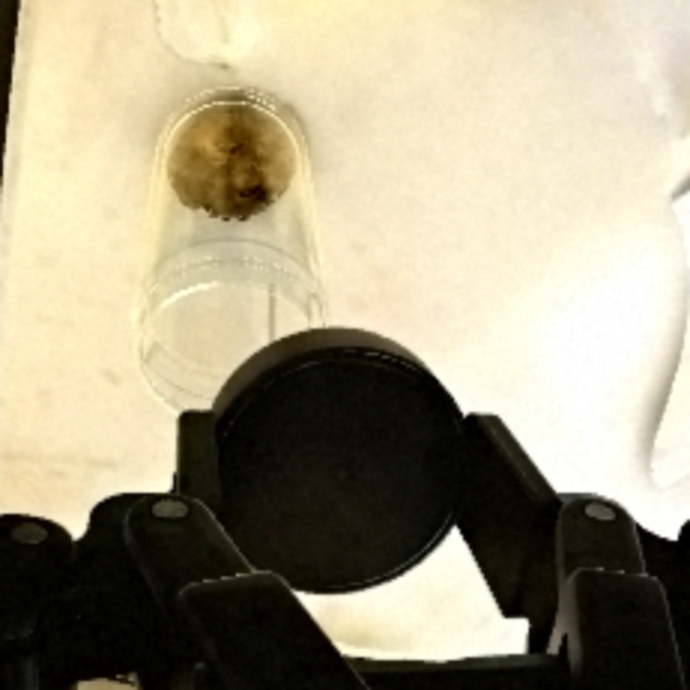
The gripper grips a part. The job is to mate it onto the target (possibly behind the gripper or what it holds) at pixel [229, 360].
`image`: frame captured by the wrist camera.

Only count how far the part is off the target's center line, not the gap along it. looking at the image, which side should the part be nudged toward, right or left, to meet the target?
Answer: left
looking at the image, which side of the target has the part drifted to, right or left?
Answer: right
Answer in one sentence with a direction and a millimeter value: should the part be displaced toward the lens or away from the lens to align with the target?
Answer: It should be displaced 3 mm away from the lens.
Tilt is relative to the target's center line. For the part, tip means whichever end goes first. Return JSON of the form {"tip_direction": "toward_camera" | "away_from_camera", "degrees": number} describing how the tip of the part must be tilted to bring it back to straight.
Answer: {"tip_direction": "toward_camera", "degrees": 22}
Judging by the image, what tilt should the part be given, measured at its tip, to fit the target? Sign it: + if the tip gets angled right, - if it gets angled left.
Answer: 5°
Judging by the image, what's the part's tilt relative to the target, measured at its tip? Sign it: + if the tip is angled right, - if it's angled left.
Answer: -5°
